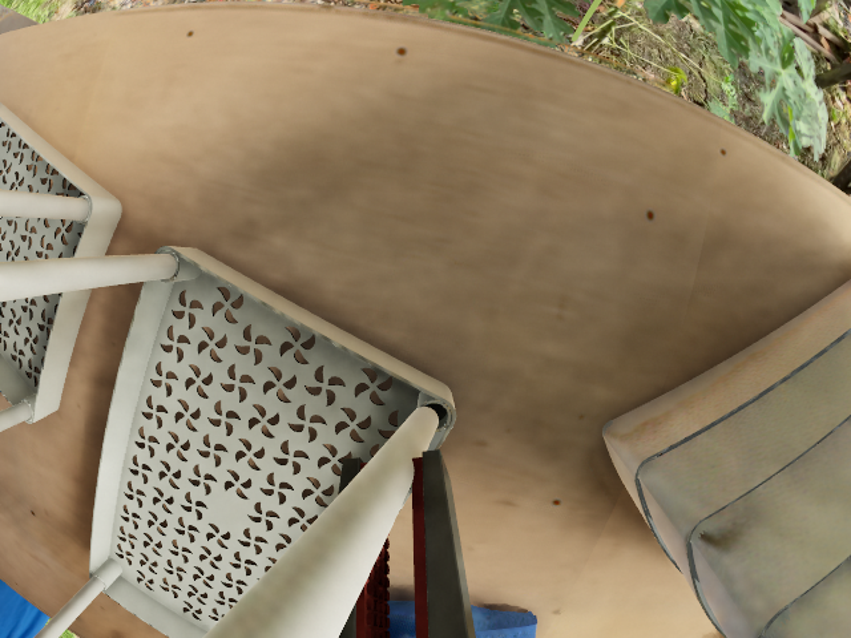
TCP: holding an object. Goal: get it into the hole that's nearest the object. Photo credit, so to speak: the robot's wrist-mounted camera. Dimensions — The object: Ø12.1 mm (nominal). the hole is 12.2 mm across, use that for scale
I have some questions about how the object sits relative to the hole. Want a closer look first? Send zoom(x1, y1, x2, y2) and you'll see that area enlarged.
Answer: zoom(350, 340, 490, 480)
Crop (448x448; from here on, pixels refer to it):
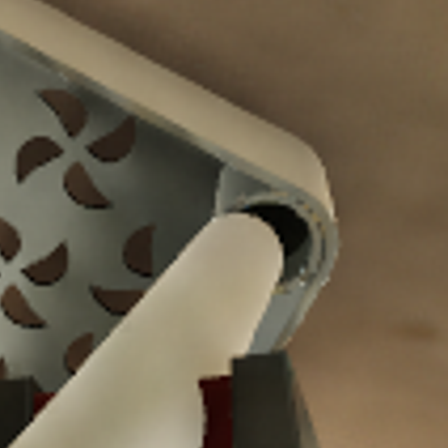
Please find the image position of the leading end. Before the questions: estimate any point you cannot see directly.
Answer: (238, 257)
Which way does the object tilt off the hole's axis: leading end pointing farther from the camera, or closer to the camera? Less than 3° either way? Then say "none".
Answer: farther
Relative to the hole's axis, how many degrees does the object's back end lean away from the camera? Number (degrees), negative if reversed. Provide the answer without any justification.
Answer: -11
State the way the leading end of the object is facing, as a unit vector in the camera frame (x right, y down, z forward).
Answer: [0.11, 0.05, 0.99]
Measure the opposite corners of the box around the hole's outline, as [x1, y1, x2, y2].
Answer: [223, 203, 311, 285]
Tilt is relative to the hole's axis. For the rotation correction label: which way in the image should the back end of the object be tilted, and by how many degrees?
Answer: Right, 5°
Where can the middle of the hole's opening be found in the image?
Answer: (267, 244)
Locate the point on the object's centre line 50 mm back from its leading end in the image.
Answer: (181, 346)
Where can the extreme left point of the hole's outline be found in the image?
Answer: (223, 242)
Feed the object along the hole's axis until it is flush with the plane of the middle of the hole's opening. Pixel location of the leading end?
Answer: (240, 232)
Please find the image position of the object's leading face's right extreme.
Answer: (283, 260)
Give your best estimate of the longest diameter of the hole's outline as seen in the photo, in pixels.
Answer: 88 px
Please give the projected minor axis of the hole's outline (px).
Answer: 81 px
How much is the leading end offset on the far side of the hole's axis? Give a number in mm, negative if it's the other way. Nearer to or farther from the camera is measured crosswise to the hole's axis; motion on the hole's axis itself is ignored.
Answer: -1.7
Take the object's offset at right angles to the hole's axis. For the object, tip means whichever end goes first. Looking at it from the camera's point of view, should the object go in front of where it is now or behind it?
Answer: behind
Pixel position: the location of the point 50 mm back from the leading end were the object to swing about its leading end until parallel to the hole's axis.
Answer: (222, 438)
